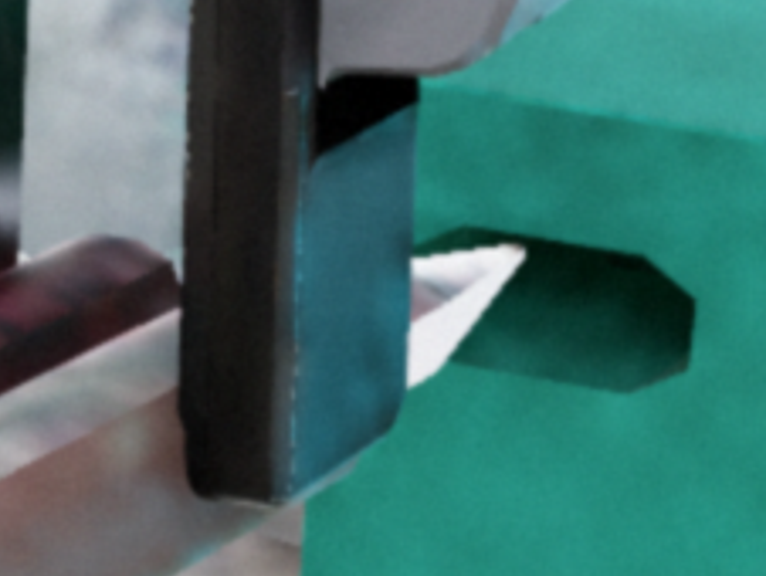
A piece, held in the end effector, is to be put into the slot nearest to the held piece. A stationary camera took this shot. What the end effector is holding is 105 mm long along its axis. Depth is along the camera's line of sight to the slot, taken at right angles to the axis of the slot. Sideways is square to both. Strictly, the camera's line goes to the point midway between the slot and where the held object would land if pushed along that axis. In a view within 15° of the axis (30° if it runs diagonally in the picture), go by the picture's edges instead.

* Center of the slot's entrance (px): (546, 309)
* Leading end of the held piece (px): (448, 239)
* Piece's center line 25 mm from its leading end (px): (298, 317)
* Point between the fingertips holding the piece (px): (93, 427)
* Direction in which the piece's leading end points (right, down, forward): [0.37, -0.20, 0.91]
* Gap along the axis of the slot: 3.4 mm
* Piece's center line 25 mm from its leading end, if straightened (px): (297, 322)
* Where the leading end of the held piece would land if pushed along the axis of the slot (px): (468, 228)
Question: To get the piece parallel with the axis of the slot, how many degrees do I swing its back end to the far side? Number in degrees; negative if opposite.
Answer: 0.5
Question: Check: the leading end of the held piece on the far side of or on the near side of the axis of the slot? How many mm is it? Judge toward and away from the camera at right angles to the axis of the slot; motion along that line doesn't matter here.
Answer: Far side, 2.2 mm
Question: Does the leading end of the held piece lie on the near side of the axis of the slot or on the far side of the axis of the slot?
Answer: Far side
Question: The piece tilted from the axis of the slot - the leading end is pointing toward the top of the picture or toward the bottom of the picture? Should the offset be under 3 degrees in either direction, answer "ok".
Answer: ok
